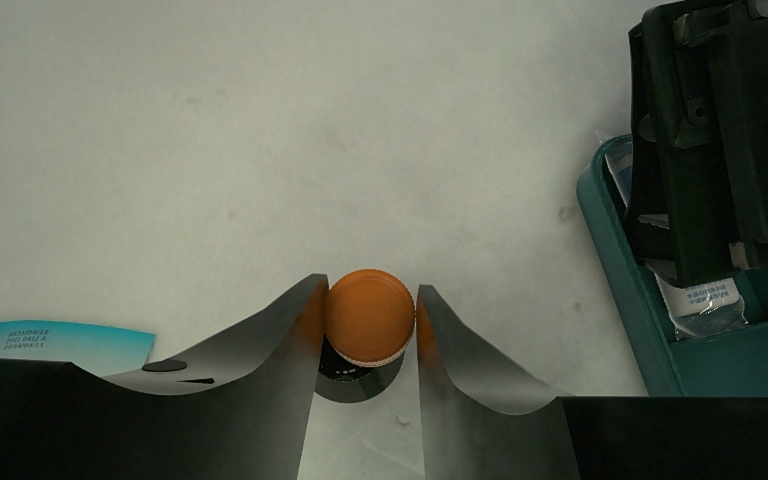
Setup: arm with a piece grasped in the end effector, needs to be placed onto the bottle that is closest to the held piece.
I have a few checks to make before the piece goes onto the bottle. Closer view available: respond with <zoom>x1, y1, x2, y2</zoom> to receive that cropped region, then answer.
<zoom>280, 210, 480, 410</zoom>
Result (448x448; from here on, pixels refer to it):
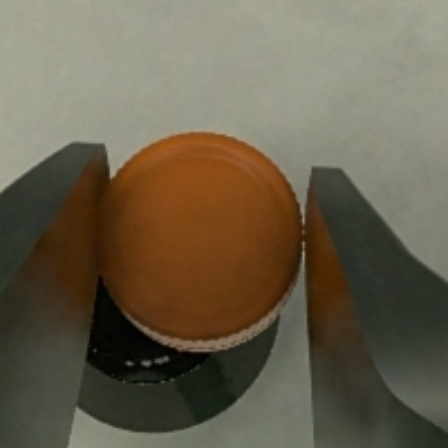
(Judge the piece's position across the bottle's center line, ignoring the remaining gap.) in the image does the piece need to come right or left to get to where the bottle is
left
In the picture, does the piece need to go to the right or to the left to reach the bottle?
It needs to go to the left.
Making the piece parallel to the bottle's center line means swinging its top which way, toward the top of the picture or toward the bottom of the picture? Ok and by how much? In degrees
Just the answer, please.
down, 0.1°
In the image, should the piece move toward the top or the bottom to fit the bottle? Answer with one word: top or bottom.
bottom
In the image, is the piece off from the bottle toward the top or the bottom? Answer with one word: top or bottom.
top
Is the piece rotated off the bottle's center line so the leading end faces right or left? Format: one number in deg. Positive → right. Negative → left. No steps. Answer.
0.2
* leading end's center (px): (202, 249)
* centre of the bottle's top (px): (138, 279)
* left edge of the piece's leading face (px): (103, 249)
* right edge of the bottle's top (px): (219, 279)
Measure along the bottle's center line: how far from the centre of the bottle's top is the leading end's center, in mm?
Unclear from nearly end-on: probably 0 to 15 mm. A look from the side would help.
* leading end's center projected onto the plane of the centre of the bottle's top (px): (202, 251)
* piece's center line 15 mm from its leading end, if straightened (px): (199, 234)
